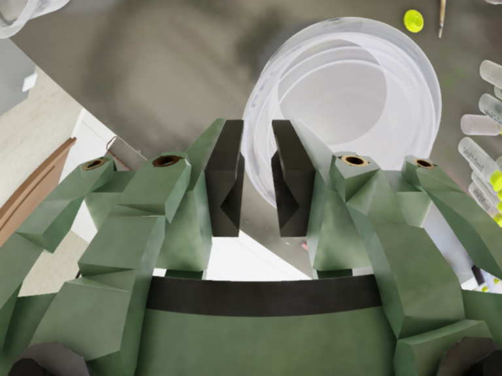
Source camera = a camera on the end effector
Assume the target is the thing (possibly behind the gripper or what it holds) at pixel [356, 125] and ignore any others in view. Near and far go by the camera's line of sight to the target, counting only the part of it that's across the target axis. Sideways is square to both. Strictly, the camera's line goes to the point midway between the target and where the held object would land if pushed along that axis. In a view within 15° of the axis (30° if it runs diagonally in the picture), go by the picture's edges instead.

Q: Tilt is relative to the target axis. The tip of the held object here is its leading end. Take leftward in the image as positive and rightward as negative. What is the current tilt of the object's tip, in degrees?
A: 6°

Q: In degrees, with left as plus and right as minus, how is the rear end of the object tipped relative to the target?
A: -6°

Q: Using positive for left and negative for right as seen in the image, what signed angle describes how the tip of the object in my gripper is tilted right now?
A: 6°

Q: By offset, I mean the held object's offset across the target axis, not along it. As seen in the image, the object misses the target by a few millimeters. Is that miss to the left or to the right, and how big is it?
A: To the left, 7.8 mm

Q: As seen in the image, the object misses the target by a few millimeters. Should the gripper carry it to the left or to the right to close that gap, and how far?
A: To the right, 7.8 mm

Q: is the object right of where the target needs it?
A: no
